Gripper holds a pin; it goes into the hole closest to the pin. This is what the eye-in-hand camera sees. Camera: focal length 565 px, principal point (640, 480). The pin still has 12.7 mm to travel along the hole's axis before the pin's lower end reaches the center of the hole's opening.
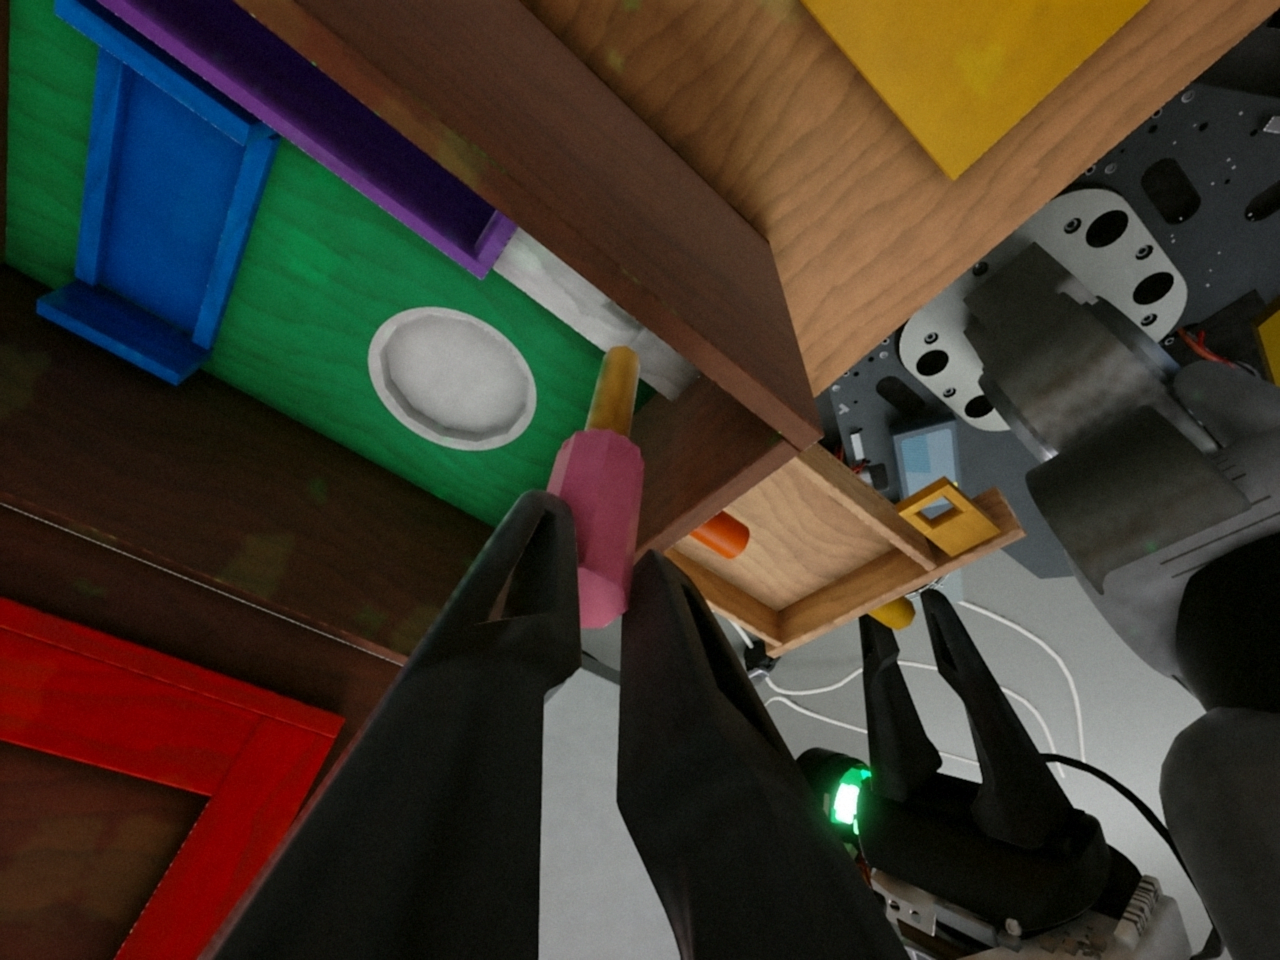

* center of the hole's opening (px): (634, 302)
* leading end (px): (623, 353)
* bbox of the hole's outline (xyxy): [603, 272, 665, 331]
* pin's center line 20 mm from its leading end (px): (609, 421)
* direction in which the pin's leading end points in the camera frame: [0.08, -0.67, 0.74]
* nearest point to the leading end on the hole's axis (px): (629, 335)
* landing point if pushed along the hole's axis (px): (629, 319)

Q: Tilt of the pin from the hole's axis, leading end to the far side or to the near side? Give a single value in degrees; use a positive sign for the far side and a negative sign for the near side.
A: 0

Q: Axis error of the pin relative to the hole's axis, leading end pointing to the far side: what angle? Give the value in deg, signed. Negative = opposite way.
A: 0

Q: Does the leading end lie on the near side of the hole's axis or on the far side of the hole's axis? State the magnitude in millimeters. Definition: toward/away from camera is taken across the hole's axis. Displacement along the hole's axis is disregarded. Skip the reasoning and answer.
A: 3.5 mm to the far side

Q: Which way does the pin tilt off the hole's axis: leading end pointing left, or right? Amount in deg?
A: 1° right

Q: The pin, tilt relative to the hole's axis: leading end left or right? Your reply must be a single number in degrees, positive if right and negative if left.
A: 1

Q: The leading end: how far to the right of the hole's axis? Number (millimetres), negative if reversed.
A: -0.4
